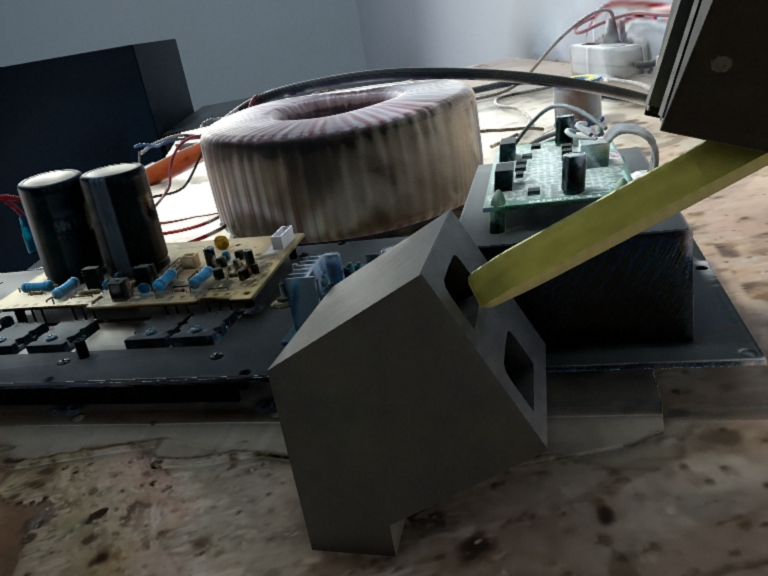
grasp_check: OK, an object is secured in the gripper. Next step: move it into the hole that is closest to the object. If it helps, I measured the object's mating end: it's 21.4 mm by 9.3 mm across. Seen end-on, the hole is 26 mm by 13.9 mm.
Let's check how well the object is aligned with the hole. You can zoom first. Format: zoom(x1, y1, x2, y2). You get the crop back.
zoom(310, 20, 680, 390)
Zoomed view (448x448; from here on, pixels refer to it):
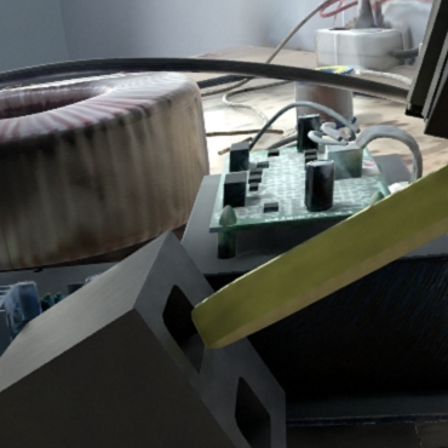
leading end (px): (203,330)
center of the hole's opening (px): (185,324)
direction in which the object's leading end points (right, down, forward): [-0.81, 0.46, 0.35]
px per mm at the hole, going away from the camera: 1.3
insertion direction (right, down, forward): [-0.79, 0.50, 0.37]
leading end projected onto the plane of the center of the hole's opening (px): (192,337)
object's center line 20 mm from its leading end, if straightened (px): (286,281)
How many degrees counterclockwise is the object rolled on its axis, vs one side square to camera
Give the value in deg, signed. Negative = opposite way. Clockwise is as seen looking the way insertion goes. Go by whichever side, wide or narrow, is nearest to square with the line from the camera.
-9
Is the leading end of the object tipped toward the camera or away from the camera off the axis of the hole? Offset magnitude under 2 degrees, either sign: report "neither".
neither
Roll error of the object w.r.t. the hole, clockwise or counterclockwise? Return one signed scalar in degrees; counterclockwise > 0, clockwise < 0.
-25
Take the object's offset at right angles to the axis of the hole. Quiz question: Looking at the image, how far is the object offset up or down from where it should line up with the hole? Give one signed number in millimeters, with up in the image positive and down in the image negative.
-3.1 mm
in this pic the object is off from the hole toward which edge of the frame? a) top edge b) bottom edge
b
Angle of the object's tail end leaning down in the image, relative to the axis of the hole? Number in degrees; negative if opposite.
3
